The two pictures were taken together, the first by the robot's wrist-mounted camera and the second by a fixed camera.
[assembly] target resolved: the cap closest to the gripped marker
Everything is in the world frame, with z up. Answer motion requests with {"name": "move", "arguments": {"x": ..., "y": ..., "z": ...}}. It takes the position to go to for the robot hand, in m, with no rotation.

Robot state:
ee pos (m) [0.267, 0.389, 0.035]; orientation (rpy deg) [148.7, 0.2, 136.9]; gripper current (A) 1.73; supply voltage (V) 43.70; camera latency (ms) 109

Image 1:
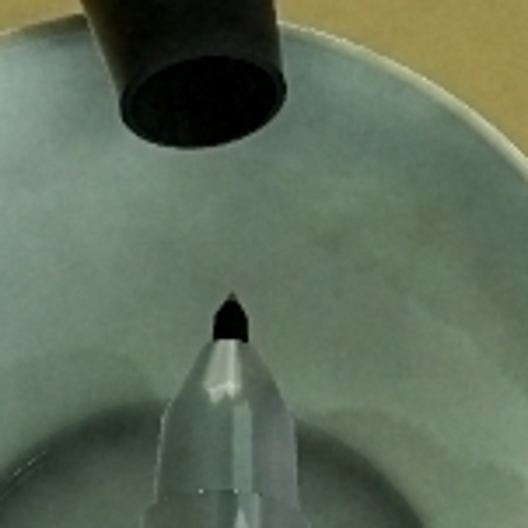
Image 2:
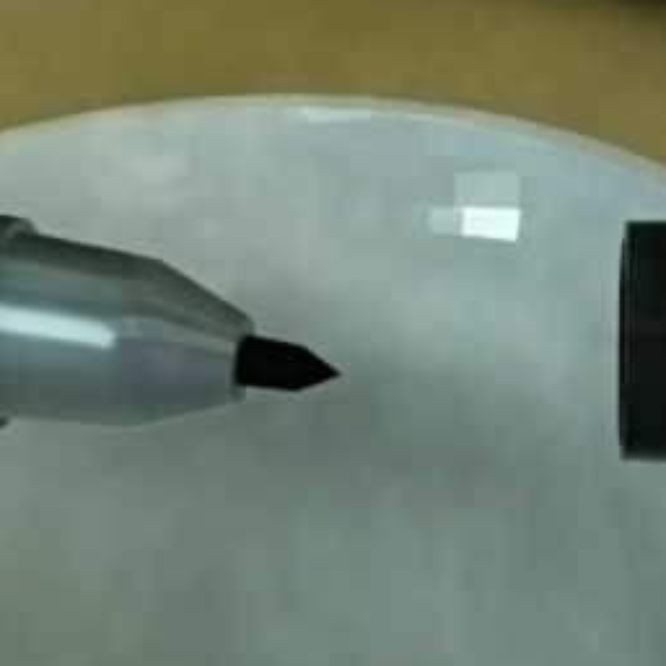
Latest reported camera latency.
109 ms

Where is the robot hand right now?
[0.267, 0.389, 0.035]
